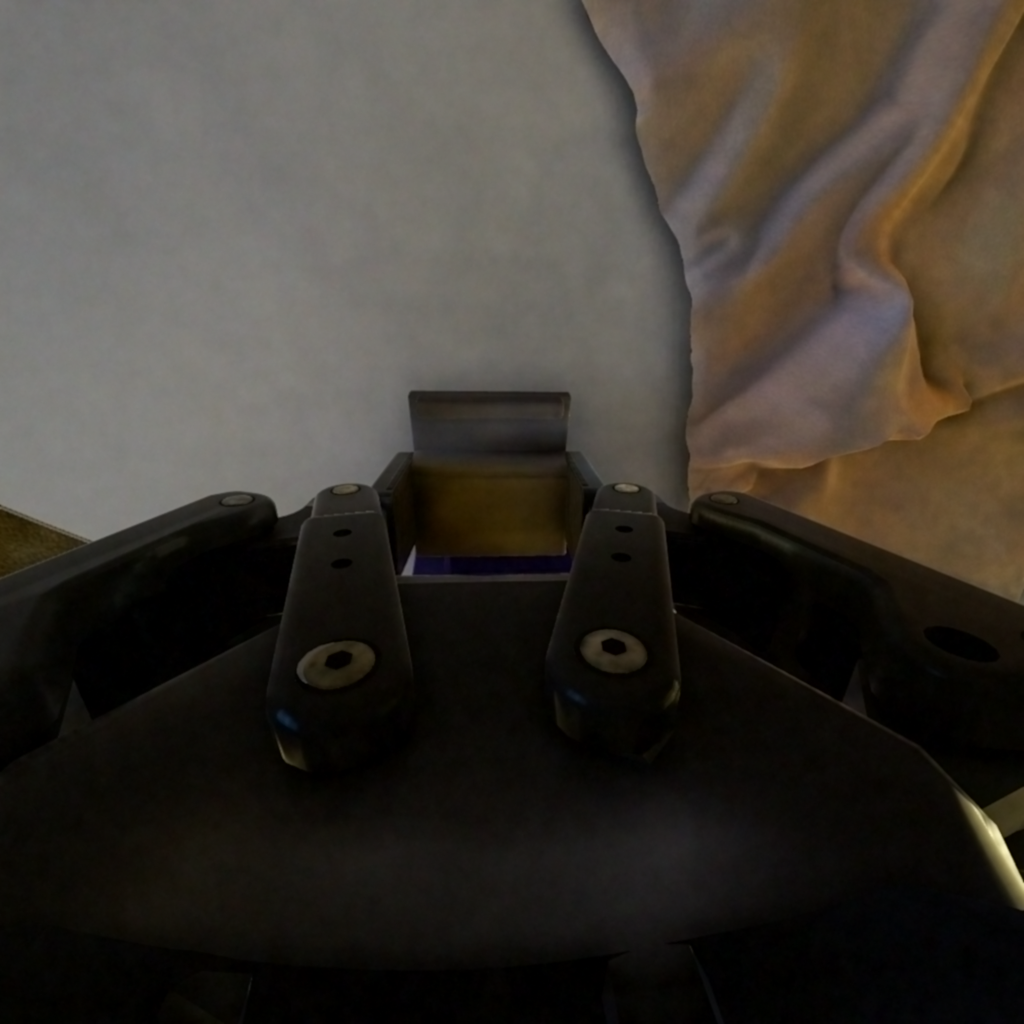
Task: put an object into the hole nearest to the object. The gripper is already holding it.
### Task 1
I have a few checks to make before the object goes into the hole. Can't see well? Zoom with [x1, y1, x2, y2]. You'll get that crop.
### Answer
[250, 320, 650, 720]
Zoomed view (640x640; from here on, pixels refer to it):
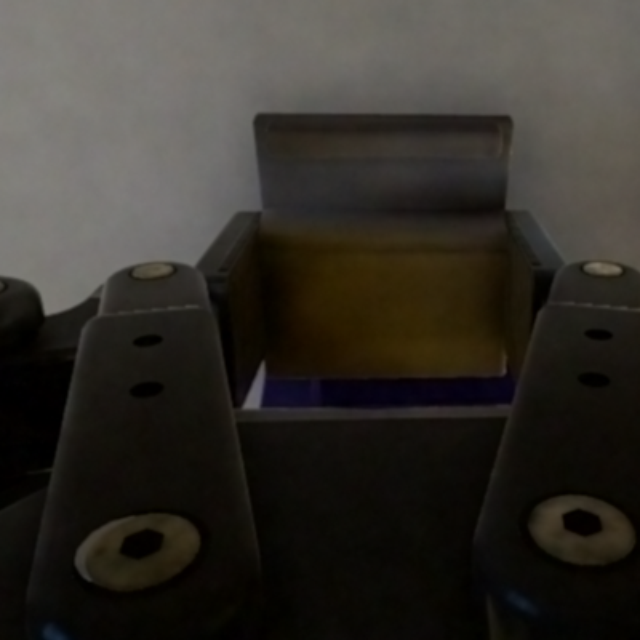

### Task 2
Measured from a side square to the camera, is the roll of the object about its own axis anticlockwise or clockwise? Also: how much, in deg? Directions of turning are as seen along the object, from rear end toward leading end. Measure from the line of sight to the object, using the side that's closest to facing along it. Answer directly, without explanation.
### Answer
Anticlockwise, 1 deg

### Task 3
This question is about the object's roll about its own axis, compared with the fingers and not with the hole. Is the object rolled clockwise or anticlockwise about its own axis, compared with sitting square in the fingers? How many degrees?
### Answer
Anticlockwise, 1 deg

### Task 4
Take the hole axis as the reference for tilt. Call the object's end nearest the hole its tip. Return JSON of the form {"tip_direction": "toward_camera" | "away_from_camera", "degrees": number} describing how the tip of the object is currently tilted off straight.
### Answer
{"tip_direction": "toward_camera", "degrees": 5}

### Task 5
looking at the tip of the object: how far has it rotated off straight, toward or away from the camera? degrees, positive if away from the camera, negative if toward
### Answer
-5°

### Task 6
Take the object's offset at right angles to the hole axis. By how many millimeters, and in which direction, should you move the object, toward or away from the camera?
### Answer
2 mm away from the camera
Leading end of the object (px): [385, 347]
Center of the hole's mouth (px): [422, 365]
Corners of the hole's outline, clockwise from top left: [315, 332], [524, 328], [541, 401], [308, 406]
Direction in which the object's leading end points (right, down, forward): [-0.03, 0.81, 0.58]
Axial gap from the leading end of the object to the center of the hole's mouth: 7 mm
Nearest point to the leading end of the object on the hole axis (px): [423, 340]
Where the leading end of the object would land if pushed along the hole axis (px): [385, 372]
